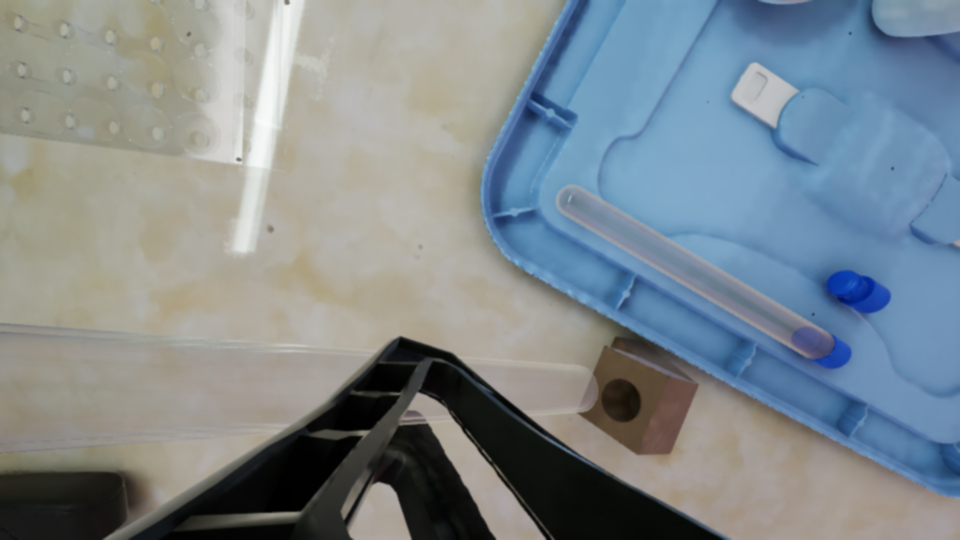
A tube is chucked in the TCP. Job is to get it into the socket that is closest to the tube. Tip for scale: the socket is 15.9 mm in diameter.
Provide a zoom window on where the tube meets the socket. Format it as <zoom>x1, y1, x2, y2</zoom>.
<zoom>460, 250, 680, 470</zoom>
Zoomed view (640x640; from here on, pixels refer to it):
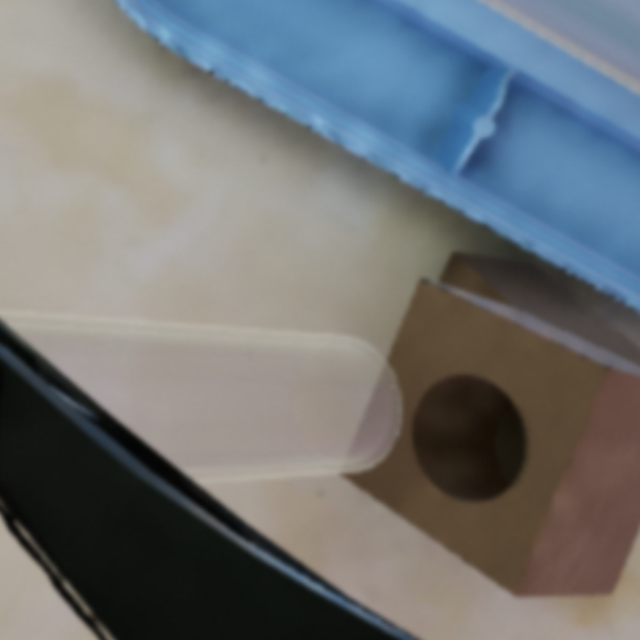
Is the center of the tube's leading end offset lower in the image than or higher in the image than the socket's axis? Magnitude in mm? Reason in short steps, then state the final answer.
Leading end at (342, 402), socket at (466, 437)
Gap along the axis ≈ 28.0 mm
Pushed straight in, it lands at (461, 423)
Its miss has a component of 12.9 px up in the image
Scale that way ≈ 7.91 px/mm
Offset = 12.9 / 7.91 = 1.6 mm
Answer: higher, 1.6 mm
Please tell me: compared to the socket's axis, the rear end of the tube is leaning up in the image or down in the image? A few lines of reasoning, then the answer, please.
Leading end at (342, 402)
30 mm back along its center line: (179, 402)
If it were straight, that would be at (171, 373)
The difference has a component of 27.2 px down in the image
At about 10.54 px/mm, that's 27.2 / 10.54 = 2.6 mm
Its rear end leans asin(2.6 / 30) = 5° that way, so its leading end points up in the image
Answer: down
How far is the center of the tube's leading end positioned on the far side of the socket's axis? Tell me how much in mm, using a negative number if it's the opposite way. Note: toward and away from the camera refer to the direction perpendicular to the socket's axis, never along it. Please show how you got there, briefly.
Leading end at (342, 402), socket at (466, 437)
Gap along the axis ≈ 28.0 mm
Pushed straight in, it lands at (461, 423)
Its miss has a component of 5.9 px farther from the camera
Scale that way ≈ 7.25 px/mm
Offset = 5.9 / 7.25 = 0.8 mm
Answer: 0.8
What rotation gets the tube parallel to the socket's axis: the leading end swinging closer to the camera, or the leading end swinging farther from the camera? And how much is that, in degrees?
closer, 2°
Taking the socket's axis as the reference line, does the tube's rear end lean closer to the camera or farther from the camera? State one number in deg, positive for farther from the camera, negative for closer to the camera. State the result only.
-2
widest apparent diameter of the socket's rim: 130 px
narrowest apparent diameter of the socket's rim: 112 px
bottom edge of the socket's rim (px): (463, 501)
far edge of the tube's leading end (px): (287, 394)
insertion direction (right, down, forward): [0.73, 0.29, 0.62]
